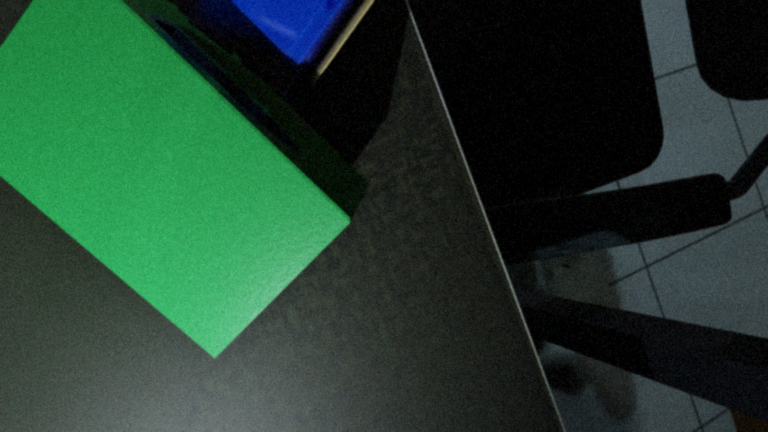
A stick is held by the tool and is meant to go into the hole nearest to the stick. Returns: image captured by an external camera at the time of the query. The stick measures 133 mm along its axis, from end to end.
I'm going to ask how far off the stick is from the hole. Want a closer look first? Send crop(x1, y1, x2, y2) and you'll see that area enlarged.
crop(100, 0, 390, 290)
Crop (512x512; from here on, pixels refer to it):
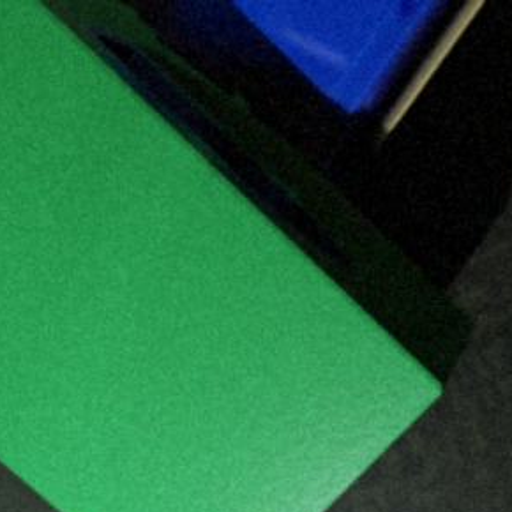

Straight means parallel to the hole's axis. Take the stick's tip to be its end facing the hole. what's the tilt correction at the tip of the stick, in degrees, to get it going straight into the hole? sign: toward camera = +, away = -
-4.0°

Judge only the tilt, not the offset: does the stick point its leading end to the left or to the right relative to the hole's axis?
right

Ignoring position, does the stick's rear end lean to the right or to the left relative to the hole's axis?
left

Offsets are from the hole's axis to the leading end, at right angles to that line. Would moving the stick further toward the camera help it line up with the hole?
Yes
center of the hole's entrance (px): (234, 156)
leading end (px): (246, 108)
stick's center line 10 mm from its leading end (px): (290, 43)
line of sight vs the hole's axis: 78.1 degrees
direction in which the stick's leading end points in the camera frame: [-0.62, 0.77, 0.16]
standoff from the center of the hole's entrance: 4 mm
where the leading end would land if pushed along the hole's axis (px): (227, 130)
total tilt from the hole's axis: 6.9 degrees
